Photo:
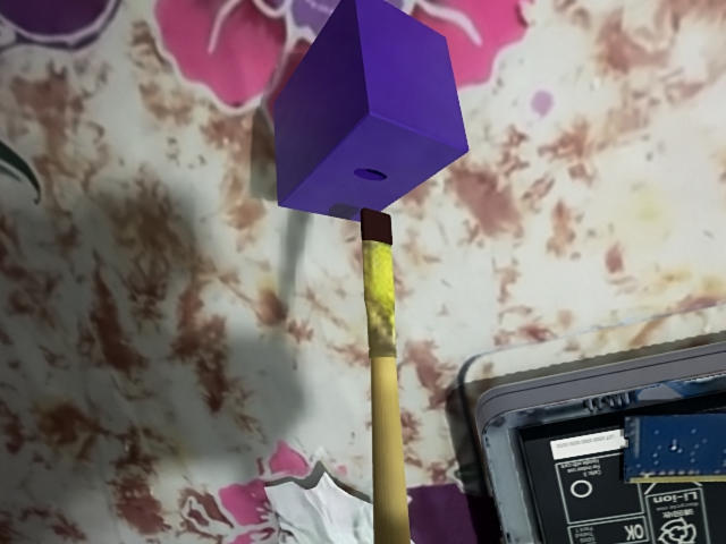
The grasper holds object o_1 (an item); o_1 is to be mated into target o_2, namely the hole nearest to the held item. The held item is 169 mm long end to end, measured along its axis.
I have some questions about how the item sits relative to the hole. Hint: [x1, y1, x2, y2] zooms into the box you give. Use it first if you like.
[270, 100, 490, 320]
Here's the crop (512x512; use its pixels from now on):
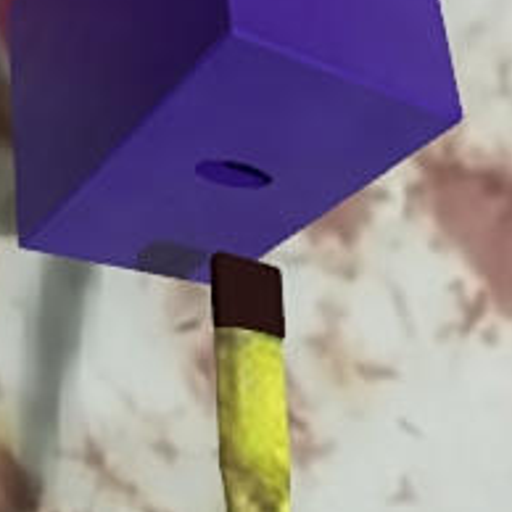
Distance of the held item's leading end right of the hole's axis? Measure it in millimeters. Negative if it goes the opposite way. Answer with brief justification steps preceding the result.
Leading end at [245, 260], hole at [233, 174]
Gap along the axis ≈ 11.0 mm
Pushed straight in, it lands at [235, 181]
Its miss has a component of 1.6 px right
Scale that way ≈ 8.05 px/mm
Offset = 1.6 / 8.05 = 0.2 mm
=> 0.2
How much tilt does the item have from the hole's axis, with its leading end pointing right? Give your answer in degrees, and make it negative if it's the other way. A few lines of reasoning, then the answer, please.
Leading end at [245, 260]
20 mm back along its center line: [253, 417]
If it were straight, that would be at [264, 417]
The difference has a component of 11.3 px left
At about 8.66 px/mm, that's 11.3 / 8.66 = 1.3 mm
Its tail end leans asin(1.3 / 20) = 4° that way, so its leading end points right
=> 4
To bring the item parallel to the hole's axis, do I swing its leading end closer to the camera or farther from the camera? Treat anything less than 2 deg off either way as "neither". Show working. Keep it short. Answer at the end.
Leading end at [245, 260]
20 mm back along its center line: [253, 417]
If it were straight, that would be at [264, 417]
The difference has a component of 0.9 px closer to the camera
At about 2.33 px/mm, that's 0.9 / 2.33 = 0.4 mm
Its tail end leans asin(0.4 / 20) = 1° that way, so its leading end points farther from the camera
=> neither
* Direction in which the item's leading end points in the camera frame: [-0.04, -0.95, 0.31]
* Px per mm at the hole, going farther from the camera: 4.2
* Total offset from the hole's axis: 1.6 mm
